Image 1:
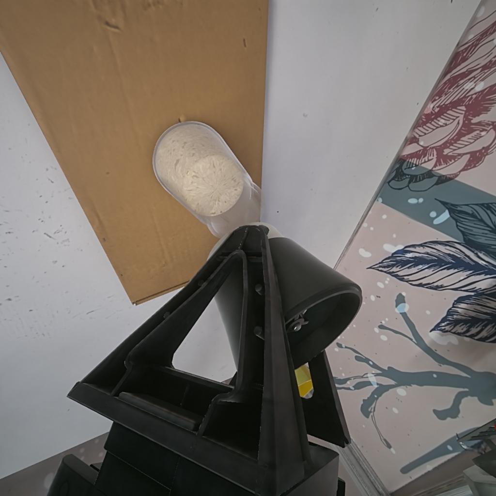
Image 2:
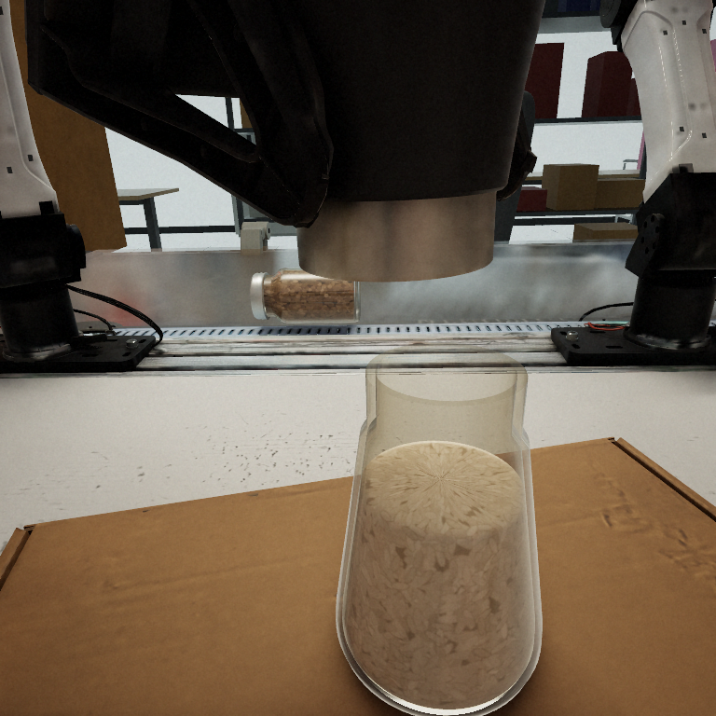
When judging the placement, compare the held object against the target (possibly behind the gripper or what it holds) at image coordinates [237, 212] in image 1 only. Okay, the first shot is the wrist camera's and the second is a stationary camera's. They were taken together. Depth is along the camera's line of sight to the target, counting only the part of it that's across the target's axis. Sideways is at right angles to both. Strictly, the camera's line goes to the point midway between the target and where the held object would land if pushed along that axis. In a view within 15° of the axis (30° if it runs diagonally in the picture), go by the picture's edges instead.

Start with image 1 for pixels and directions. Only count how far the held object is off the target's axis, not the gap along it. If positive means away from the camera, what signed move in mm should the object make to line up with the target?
-4.5 mm
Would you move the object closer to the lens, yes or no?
Yes
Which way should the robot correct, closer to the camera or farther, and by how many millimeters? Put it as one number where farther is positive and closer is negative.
-4.5 mm
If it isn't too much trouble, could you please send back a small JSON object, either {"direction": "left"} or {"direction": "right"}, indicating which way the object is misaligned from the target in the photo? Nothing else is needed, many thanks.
{"direction": "left"}
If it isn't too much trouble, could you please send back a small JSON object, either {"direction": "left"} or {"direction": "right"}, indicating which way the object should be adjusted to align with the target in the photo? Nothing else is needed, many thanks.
{"direction": "right"}
